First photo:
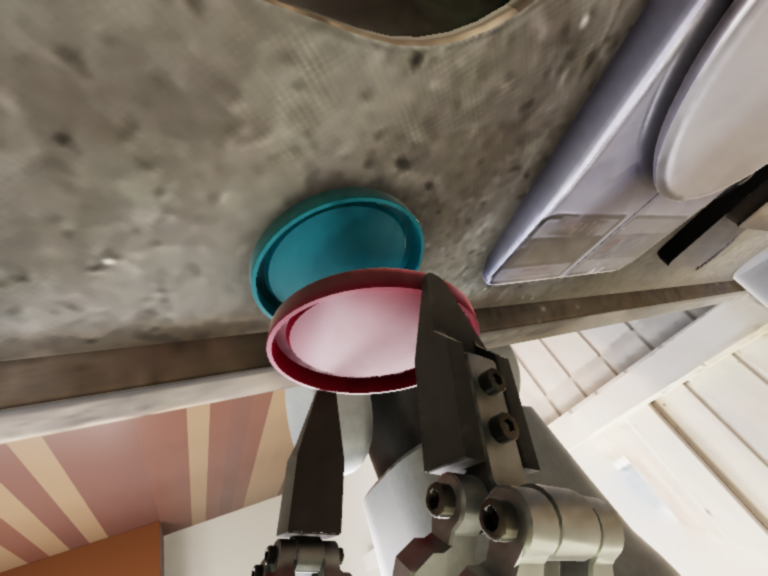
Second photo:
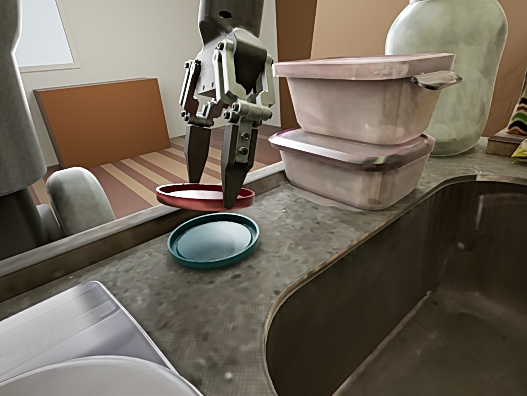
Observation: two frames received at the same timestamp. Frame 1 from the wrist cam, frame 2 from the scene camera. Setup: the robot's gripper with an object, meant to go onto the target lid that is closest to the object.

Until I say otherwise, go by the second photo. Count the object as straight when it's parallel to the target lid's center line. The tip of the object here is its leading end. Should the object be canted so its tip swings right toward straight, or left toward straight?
Right
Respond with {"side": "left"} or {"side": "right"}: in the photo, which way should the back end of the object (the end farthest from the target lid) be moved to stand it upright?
{"side": "left"}
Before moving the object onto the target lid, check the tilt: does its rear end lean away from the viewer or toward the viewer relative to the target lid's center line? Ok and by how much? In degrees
Away, 14°
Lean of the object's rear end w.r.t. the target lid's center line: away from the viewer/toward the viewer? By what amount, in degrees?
Away, 14°
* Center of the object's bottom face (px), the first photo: (373, 333)
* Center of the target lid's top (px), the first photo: (345, 274)
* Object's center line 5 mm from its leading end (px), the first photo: (374, 344)
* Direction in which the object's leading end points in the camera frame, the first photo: [-0.09, -0.78, 0.62]
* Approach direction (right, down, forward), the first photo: [-0.39, -0.71, 0.58]
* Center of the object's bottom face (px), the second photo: (206, 200)
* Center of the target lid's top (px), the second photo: (213, 234)
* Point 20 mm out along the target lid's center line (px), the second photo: (210, 214)
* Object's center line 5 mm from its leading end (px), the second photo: (206, 194)
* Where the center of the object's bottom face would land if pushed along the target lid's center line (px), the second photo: (211, 234)
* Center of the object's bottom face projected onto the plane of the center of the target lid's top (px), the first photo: (346, 275)
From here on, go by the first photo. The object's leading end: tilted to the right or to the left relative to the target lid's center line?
Right
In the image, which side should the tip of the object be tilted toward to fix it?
Left
